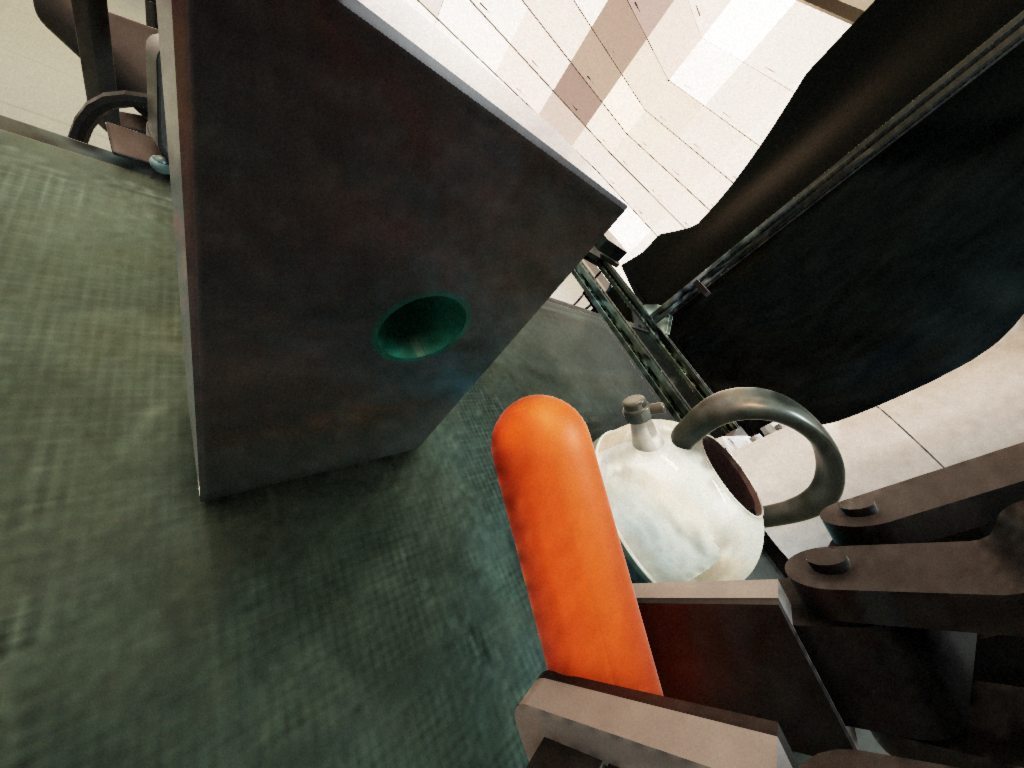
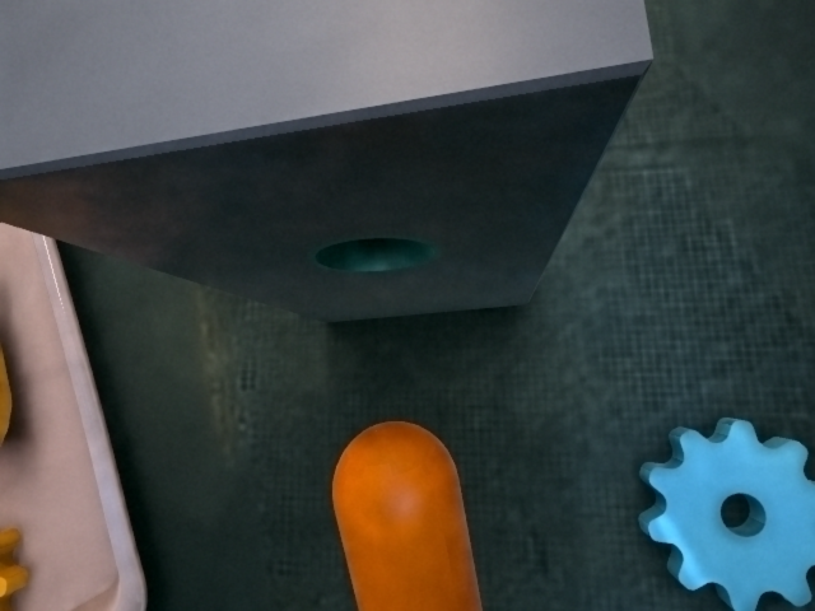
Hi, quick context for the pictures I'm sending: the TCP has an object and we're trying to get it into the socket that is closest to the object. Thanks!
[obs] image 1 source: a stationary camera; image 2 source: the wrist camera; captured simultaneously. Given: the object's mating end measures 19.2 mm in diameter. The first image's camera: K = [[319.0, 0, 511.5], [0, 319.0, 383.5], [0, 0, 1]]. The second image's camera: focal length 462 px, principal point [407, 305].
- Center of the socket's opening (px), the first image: [424, 330]
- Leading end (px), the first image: [527, 395]
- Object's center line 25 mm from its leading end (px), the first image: [561, 523]
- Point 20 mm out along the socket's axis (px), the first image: [456, 397]
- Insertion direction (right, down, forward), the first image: [-0.46, -0.82, 0.35]
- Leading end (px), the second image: [383, 427]
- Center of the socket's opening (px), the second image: [375, 256]
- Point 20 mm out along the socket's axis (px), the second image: [381, 363]
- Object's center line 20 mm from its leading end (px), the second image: [408, 546]
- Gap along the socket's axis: 30 mm
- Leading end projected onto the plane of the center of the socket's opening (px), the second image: [372, 230]
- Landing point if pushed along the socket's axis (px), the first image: [464, 286]
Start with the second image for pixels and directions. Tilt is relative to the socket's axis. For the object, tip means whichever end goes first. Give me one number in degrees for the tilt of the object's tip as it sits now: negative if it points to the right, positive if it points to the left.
+8°
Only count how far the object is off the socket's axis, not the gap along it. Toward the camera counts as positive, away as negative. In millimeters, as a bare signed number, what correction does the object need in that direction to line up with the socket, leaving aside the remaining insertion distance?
-16
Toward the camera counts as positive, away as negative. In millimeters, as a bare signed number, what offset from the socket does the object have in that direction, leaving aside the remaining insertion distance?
16
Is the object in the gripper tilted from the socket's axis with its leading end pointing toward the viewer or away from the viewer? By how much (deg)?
20° toward
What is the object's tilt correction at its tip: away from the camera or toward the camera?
The tip needs 20° away from the camera.
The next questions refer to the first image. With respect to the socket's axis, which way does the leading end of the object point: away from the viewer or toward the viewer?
Toward
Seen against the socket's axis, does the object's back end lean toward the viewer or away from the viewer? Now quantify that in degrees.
17° away
